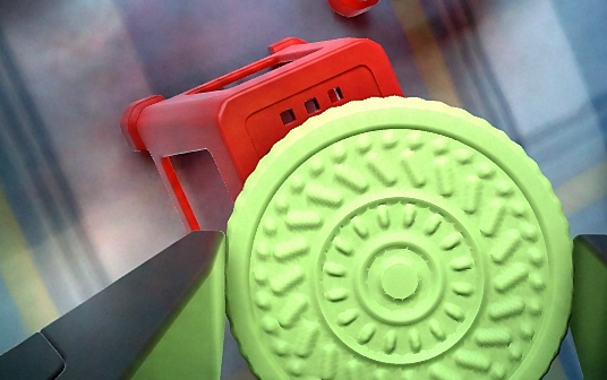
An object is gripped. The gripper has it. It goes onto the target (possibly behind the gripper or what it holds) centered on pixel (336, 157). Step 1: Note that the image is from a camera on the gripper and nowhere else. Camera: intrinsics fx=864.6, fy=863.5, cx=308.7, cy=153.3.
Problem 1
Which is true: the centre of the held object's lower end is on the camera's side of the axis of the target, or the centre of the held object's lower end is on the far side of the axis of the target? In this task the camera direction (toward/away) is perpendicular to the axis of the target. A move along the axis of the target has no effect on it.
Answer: far side

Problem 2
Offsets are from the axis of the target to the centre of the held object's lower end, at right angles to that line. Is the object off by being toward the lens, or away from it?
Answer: Away from the lens, 4.0 mm.

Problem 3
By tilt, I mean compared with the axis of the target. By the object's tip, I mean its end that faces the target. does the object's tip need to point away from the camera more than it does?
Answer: no

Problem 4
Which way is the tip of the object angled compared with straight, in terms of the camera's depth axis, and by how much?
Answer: Away from the camera, 20.5°

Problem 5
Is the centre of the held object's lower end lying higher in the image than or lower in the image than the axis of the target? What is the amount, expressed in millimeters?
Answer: lower, 14.7 mm

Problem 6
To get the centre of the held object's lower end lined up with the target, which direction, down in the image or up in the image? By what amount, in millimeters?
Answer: up, 14.7 mm

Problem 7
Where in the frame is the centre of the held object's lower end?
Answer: (393, 266)

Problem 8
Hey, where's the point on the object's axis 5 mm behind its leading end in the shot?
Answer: (397, 276)

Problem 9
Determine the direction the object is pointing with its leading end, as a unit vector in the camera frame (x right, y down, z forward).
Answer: [0.00, -0.10, 0.99]

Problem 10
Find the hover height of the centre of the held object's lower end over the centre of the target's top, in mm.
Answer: 11.1 mm

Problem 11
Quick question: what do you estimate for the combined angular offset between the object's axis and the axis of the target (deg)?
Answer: 22.6°
